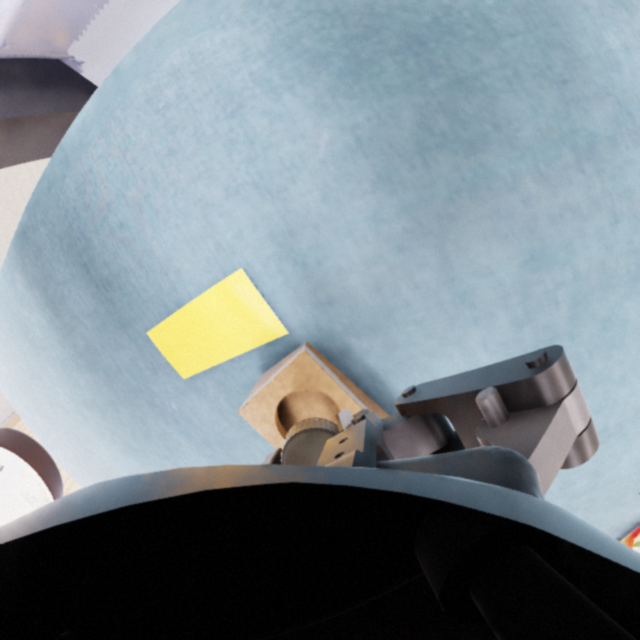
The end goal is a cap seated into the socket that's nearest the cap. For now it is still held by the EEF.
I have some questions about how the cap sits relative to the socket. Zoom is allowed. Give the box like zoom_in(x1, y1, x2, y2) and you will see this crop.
zoom_in(230, 380, 390, 540)
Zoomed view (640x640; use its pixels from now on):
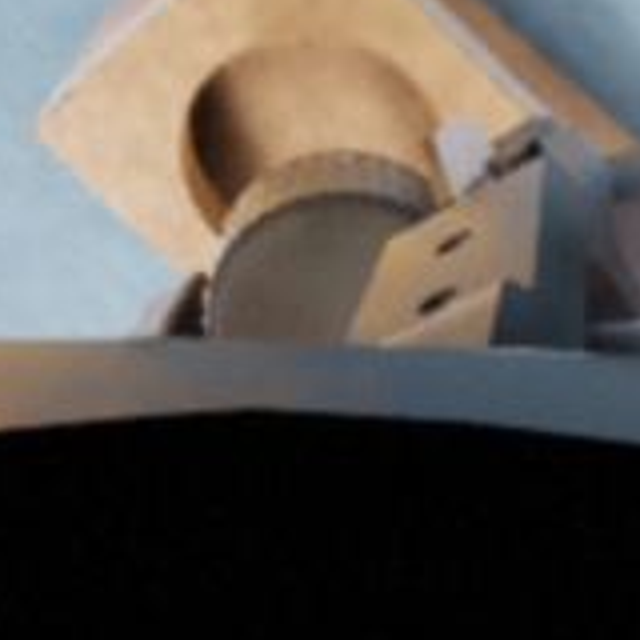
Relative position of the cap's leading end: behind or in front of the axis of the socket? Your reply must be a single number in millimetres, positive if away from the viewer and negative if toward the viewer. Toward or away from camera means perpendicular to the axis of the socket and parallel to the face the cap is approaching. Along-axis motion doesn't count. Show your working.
Leading end at (348, 275), socket at (313, 160)
Gap along the axis ≈ 27.3 mm
Pushed straight in, it lands at (345, 186)
Its miss has a component of 26.2 px away from the viewer
Scale that way ≈ 6.87 px/mm
Offset = 26.2 / 6.87 = 3.8 mm
=> 3.8
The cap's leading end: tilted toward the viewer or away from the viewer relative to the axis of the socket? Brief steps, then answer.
If it were straight, the cap would be seen about 26° from end-on
It's seen about 17° from end-on
Its back end leans 26 - 17 = 9° toward the viewer, so its leading end points away from the viewer
=> away
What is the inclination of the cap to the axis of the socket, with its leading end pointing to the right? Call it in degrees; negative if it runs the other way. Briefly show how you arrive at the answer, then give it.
Leading end at (348, 275)
10 mm back along its center line: (349, 303)
If it were straight, that would be at (349, 315)
The difference has a component of 0.2 px to the left
At about 9.38 px/mm, that's 0.2 / 9.38 = 0.0 mm
Its back end leans asin(0.0 / 10) = 0° that way
=> 0
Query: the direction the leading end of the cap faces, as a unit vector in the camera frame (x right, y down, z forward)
[-0.02, 0.09, 1.00]
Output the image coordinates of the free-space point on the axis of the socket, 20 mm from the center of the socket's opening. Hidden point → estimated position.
(311, 220)
